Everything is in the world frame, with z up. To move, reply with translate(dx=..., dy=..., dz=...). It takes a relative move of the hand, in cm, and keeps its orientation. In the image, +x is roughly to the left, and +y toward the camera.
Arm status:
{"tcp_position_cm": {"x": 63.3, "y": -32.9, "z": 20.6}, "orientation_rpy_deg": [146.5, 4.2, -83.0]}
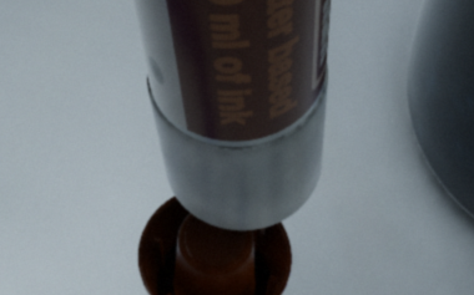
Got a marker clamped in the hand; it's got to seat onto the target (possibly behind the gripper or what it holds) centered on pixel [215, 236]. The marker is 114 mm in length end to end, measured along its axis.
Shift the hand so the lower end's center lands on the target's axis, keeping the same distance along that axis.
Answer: translate(dx=0.4, dy=0.8, dz=0.0)

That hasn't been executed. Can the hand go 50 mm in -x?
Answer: translate(dx=-5.0, dy=0.0, dz=0.0)
